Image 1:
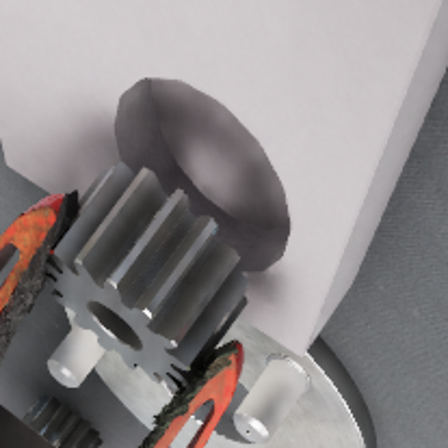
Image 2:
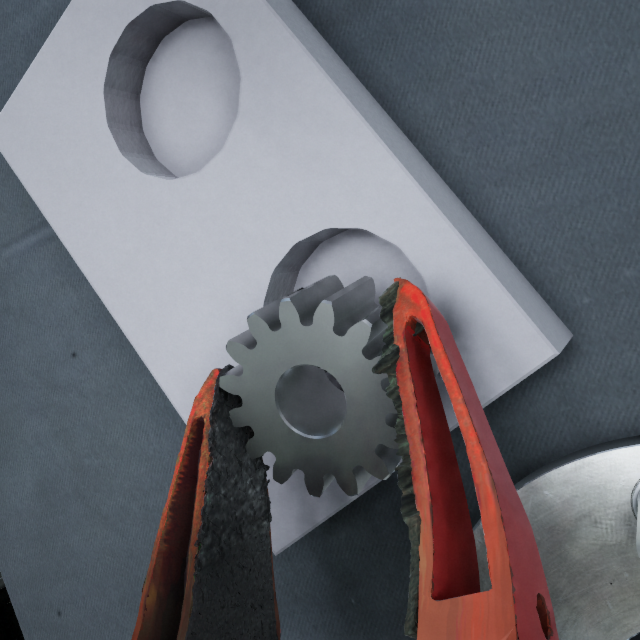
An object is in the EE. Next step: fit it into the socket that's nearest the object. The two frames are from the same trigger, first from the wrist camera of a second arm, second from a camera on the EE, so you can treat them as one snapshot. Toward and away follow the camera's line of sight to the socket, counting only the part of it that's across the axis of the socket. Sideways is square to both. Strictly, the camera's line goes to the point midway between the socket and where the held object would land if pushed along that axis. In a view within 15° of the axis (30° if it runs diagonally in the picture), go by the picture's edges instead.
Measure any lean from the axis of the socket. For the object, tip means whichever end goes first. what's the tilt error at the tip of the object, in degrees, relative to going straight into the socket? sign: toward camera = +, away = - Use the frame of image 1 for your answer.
+7.9°
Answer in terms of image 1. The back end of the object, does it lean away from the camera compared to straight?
Yes
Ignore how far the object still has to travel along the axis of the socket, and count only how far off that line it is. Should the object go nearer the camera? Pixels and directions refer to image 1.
Yes
